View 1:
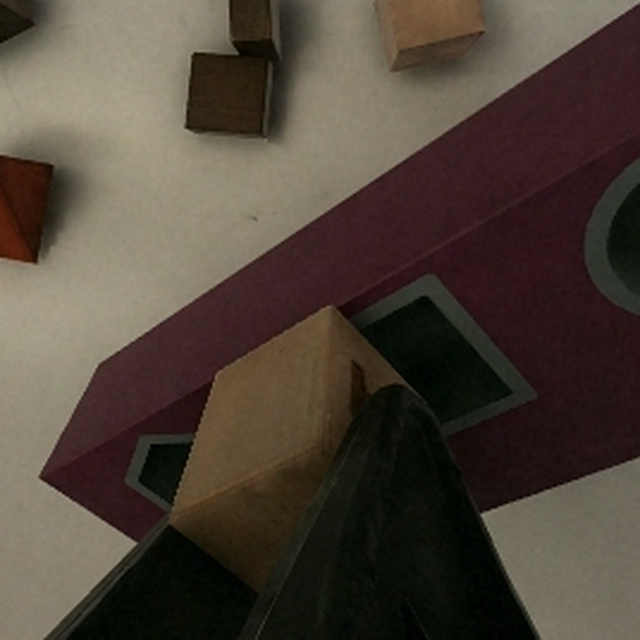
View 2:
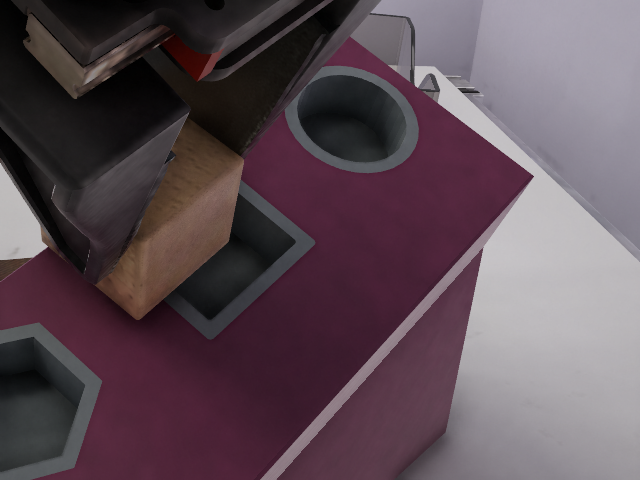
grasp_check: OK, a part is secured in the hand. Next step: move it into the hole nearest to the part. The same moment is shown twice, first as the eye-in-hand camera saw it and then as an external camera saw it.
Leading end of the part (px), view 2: (137, 241)
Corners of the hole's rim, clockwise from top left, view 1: (292, 366), (425, 293), (514, 393), (383, 450)
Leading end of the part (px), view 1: (319, 386)
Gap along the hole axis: 1.6 mm
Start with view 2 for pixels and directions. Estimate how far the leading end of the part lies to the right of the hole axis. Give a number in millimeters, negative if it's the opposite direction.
-15.5
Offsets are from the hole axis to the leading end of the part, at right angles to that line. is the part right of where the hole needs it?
no
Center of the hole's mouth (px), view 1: (402, 380)
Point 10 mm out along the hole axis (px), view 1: (408, 424)
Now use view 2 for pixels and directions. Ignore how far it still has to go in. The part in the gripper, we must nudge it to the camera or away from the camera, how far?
Away from the camera, 5.5 mm.
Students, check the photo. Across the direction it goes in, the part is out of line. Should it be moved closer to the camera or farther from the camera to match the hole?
Farther
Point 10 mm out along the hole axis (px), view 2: (212, 214)
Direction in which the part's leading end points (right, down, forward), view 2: [-0.19, 0.57, 0.80]
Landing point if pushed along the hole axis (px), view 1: (320, 379)
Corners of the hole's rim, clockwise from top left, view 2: (111, 234), (203, 164), (297, 241), (209, 321)
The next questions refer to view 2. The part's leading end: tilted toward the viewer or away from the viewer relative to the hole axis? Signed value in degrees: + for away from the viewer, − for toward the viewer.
-2
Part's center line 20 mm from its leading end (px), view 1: (311, 481)
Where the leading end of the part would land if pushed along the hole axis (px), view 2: (136, 245)
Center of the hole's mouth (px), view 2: (206, 238)
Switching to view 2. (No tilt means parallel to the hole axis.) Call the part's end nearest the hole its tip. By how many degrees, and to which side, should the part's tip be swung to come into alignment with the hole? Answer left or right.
3 degrees, left
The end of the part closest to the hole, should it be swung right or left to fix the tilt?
It should be swung left.
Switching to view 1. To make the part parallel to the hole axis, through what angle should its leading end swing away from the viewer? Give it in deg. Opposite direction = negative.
-3
